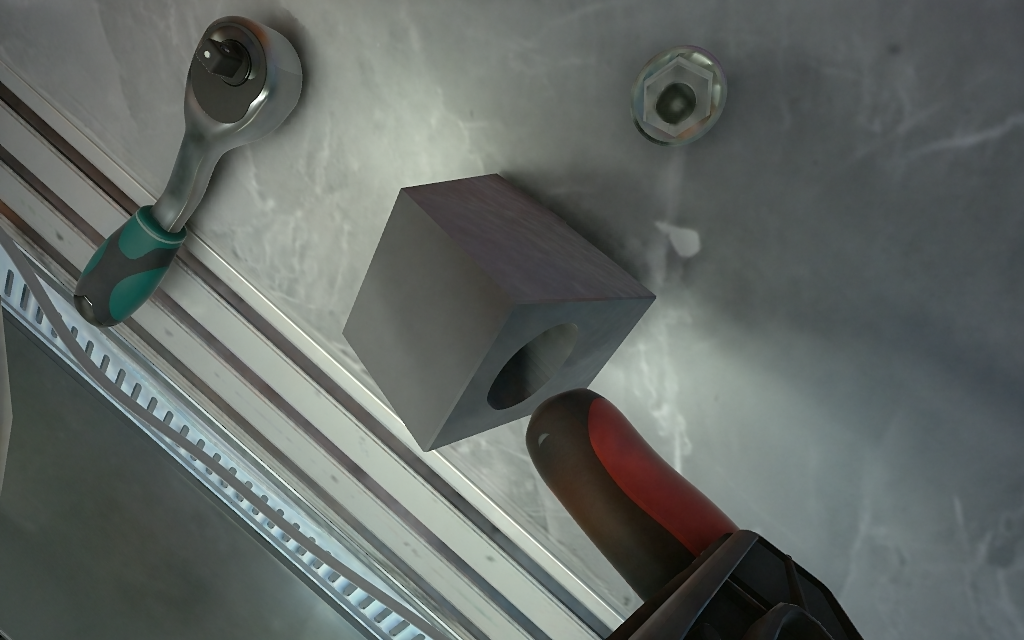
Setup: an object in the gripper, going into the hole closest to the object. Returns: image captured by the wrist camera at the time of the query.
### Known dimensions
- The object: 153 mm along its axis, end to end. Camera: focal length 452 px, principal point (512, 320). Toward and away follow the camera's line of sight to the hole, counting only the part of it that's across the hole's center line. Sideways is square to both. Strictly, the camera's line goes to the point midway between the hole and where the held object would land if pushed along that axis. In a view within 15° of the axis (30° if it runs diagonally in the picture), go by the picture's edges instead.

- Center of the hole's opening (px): (534, 368)
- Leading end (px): (545, 406)
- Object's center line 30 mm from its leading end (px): (659, 531)
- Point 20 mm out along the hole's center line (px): (602, 440)
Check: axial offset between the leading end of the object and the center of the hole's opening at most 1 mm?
No
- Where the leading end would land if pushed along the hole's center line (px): (522, 379)
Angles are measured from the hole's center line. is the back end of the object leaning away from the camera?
yes
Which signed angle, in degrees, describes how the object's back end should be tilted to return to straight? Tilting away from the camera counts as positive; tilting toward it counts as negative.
-2°
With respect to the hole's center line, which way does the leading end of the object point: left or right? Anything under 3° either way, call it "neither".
neither
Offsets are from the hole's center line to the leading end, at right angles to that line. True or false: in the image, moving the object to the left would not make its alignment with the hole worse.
False
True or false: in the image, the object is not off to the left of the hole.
False
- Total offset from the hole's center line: 4 mm
